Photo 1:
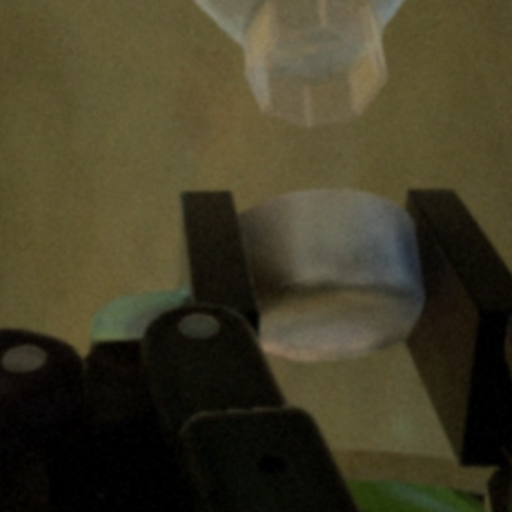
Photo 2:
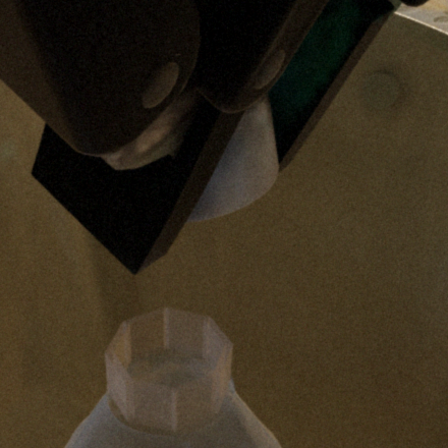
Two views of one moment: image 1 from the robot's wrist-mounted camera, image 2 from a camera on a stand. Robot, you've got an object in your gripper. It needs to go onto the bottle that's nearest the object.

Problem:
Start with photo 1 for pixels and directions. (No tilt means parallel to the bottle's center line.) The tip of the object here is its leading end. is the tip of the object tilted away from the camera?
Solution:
no
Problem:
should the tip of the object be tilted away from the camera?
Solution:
yes
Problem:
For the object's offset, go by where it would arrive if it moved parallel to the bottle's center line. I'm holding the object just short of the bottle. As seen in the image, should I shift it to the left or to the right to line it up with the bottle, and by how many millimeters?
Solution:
To the right, 2 mm
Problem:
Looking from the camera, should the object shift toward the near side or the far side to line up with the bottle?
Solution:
Far side
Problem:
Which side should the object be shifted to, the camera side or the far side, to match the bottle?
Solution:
The far side, 2 mm.
